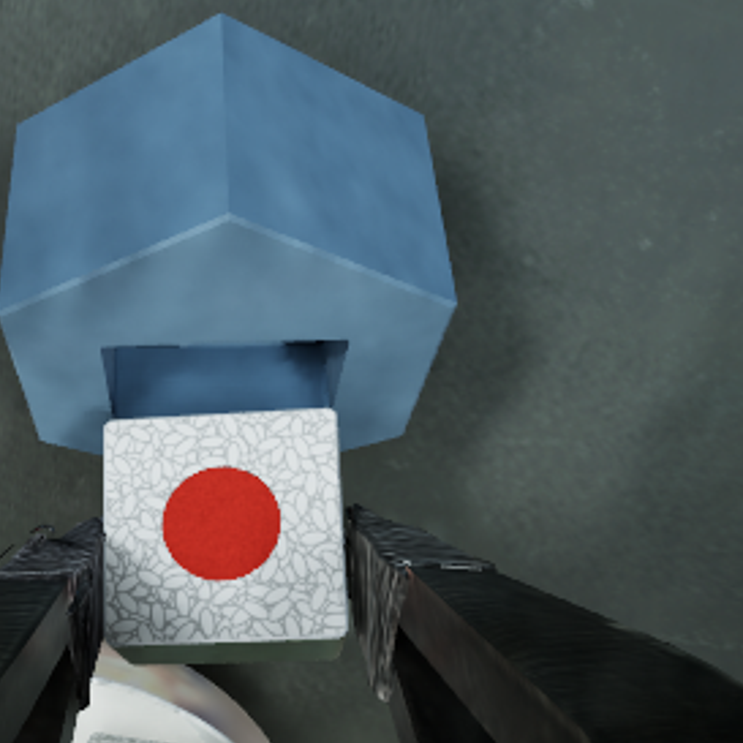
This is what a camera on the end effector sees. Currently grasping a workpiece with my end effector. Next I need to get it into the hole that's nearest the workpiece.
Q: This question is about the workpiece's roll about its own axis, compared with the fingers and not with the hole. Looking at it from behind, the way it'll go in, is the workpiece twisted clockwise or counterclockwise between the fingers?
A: counterclockwise
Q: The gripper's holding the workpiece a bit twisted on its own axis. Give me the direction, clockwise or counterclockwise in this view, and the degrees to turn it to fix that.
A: Clockwise, 6°
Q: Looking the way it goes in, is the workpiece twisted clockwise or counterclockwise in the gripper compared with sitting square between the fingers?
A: It's twisted counterclockwise in the gripper.
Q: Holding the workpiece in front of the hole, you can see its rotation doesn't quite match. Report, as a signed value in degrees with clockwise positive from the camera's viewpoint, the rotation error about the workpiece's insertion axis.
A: -5 degrees
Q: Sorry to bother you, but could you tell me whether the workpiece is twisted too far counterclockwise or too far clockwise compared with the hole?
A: Counterclockwise
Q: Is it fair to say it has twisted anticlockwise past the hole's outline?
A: Yes
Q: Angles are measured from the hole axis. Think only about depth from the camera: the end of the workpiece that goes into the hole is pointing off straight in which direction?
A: Toward the camera
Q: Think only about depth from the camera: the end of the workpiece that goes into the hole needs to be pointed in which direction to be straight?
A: Away from the camera
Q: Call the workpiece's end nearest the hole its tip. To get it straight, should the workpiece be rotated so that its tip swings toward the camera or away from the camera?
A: Away from the camera
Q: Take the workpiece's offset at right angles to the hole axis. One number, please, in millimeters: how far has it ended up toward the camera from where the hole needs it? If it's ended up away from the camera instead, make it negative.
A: -5 mm
